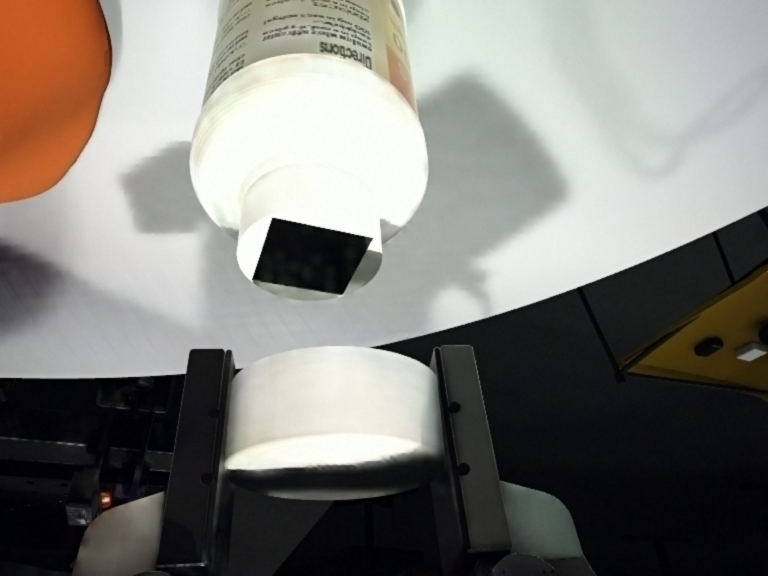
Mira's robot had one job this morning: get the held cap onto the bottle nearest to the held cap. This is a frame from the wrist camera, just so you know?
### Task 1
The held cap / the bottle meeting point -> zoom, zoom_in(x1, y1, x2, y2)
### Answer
zoom_in(170, 110, 560, 500)
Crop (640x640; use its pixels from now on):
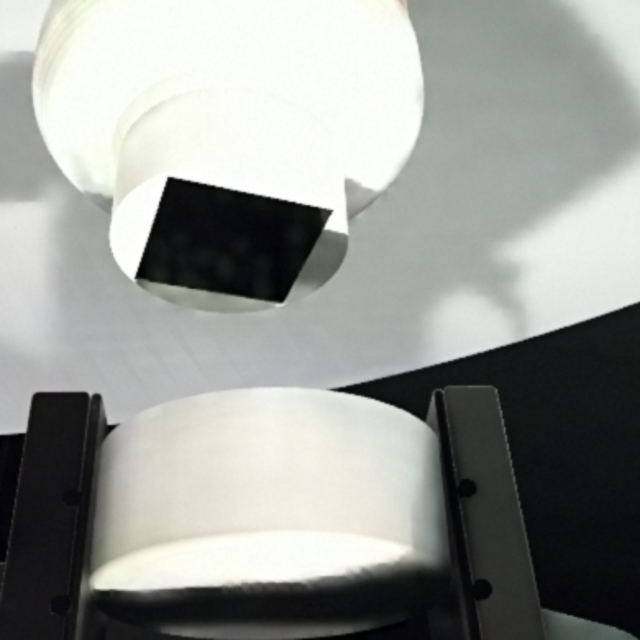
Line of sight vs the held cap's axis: 67.6 degrees
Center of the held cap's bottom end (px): x=272, y=464
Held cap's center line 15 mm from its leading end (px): x=272, y=595
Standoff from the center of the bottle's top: 30 mm
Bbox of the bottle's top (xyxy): [109, 160, 348, 312]
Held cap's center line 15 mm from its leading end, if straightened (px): x=274, y=591
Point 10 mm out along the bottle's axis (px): x=229, y=306
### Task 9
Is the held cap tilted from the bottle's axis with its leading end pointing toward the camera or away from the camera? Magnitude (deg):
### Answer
Toward, 4.2 degrees
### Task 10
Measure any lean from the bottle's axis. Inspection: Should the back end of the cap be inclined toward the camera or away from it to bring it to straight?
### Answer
The back end should be inclined 4.2° toward the camera.
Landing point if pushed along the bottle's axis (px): x=269, y=263
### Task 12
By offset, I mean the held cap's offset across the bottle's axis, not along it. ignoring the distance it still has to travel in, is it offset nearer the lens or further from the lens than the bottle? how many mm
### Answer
further from the lens, 4 mm
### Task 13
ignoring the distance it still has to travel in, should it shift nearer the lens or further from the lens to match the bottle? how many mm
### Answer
nearer the lens, 4 mm
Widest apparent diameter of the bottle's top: 239 px
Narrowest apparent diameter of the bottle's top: 151 px
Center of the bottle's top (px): x=230, y=244
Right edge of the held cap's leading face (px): x=439, y=462
